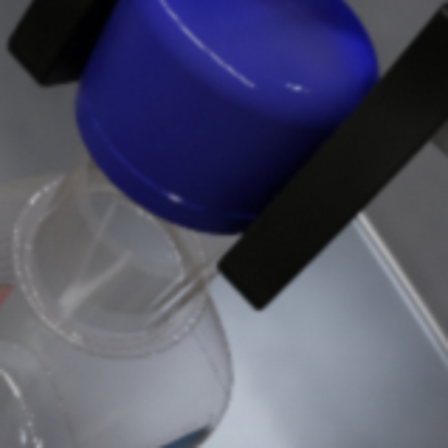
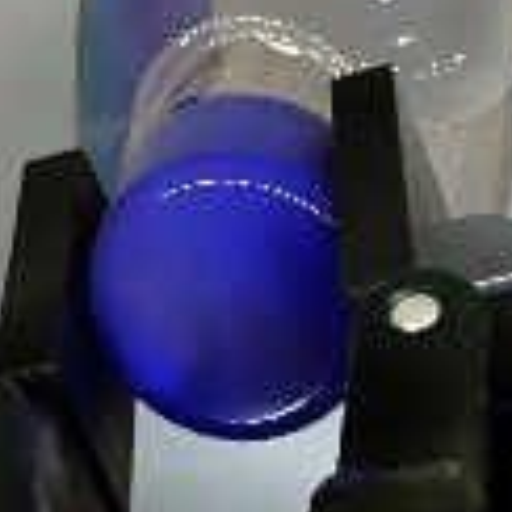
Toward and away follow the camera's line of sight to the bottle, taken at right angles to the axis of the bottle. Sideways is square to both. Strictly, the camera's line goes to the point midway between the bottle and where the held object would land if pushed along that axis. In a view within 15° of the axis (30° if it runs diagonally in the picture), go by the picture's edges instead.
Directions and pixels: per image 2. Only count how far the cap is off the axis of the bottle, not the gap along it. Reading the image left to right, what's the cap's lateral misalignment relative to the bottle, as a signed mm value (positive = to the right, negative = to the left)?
+4.9 mm

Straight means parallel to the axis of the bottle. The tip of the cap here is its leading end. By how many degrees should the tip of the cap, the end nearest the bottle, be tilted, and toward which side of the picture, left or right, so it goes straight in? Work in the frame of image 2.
6° to the right
